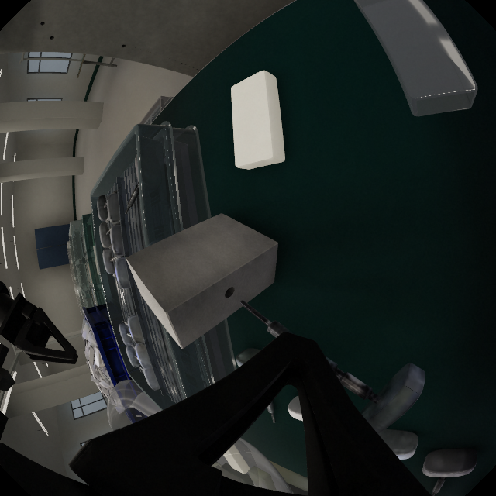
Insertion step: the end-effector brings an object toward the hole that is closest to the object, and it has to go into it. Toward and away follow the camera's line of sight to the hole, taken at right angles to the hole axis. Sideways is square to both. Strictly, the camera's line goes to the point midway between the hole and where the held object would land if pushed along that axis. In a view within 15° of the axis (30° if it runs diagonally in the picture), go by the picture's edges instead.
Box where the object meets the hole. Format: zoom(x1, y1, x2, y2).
zoom(210, 240, 310, 340)
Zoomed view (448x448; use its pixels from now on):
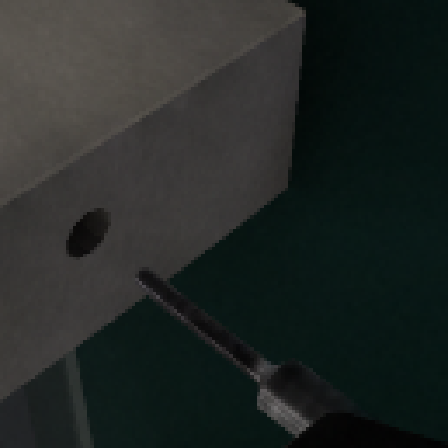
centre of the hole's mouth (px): [88, 233]
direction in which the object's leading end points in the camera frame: [-0.69, -0.43, 0.58]
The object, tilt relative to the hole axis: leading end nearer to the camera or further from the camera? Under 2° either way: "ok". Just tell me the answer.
ok
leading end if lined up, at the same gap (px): [148, 280]
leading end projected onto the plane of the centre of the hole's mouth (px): [79, 226]
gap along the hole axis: 9.4 mm
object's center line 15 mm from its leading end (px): [246, 359]
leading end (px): [139, 274]
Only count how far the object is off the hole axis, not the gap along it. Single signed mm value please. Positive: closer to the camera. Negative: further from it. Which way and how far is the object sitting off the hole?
2.4
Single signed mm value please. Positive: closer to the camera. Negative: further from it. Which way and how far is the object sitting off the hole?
2.4
